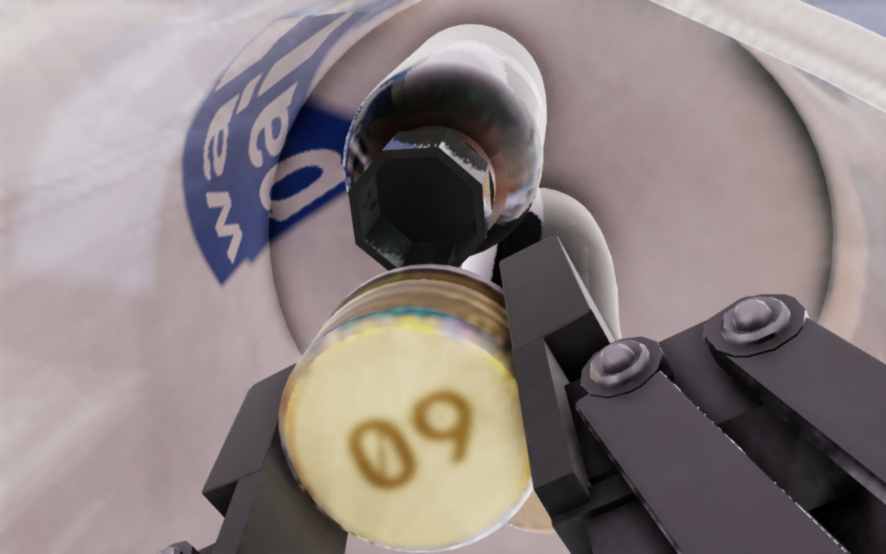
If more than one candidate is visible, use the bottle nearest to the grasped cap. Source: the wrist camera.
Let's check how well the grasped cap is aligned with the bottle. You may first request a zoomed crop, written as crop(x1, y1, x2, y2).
crop(200, 50, 650, 500)
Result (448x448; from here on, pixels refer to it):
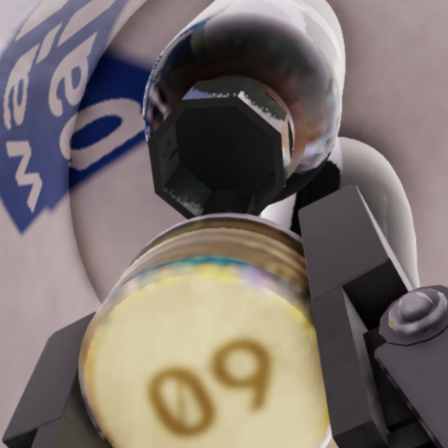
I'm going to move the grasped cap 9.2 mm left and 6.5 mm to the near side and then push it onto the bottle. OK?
No. Tilt the grasped cap's back end 7° to the far side, pivoting on its leading end. Then make that move, and guide it straight on.
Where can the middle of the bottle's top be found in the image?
(216, 164)
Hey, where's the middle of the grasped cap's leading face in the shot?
(229, 318)
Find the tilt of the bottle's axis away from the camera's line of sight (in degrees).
20
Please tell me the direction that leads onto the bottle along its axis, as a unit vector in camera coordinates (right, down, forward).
[0.13, -0.39, 0.91]
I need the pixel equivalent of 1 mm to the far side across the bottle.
6.0
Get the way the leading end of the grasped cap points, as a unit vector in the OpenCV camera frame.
[0.09, -0.28, 0.95]
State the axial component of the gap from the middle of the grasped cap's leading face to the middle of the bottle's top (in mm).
31.5
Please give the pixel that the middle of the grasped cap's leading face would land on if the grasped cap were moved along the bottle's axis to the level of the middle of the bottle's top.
(257, 220)
